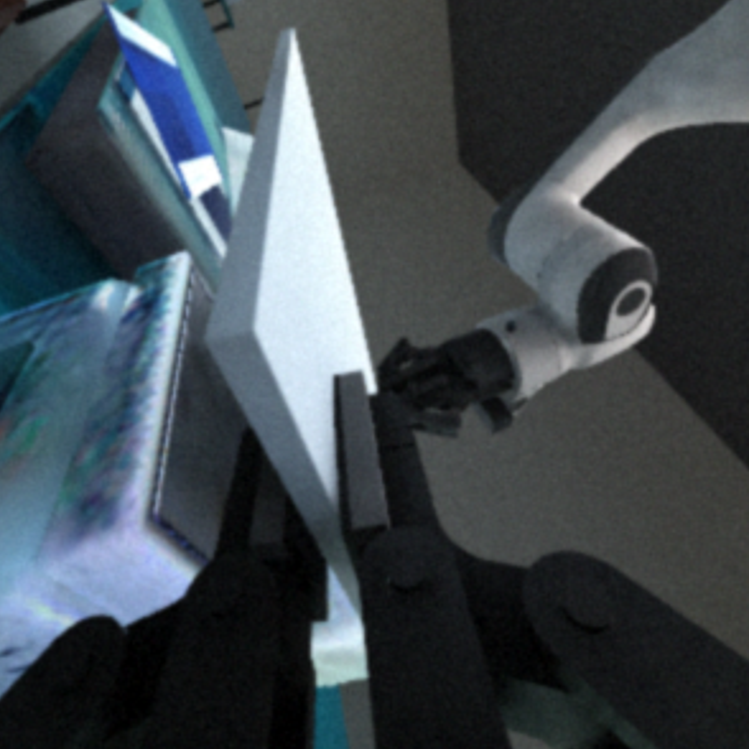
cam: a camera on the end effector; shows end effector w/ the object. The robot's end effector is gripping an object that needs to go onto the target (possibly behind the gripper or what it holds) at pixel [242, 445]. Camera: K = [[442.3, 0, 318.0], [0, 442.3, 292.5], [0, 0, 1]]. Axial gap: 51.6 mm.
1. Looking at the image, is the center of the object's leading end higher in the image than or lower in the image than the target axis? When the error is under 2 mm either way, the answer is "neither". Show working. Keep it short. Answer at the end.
Leading end at (350, 386), target at (242, 445)
Gap along the axis ≈ 51.6 mm
Pushed straight on, it lands at (233, 424)
Its miss has a component of 22.3 px toward the top of the picture
Scale that way ≈ 2.44 px/mm
Offset = 22.3 / 2.44 = 9.1 mm
Answer: higher
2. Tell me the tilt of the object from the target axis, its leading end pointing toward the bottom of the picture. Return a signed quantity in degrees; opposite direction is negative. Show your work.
Leading end at (350, 386)
10 mm back along its center line: (374, 382)
If it were straight, that would be at (373, 379)
The difference has a component of 3.6 px toward the bottom of the picture
At about 2.5 px/mm, that's 3.6 / 2.5 = 1.4 mm
Its rear end leans asin(1.4 / 10) = 8° that way, so its leading end points toward the top of the picture
Answer: -8
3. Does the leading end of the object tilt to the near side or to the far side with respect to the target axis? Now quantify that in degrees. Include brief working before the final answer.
If it were straight, the object would be seen about 87° from end-on
It's seen about 85° from end-on
Its rear end leans 87 - 85 = 2° to the near side, so its leading end points to the far side
Answer: far side, 2°
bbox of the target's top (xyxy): [134, 250, 307, 672]
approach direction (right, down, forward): [-0.95, 0.32, 0.06]
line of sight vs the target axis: 72°
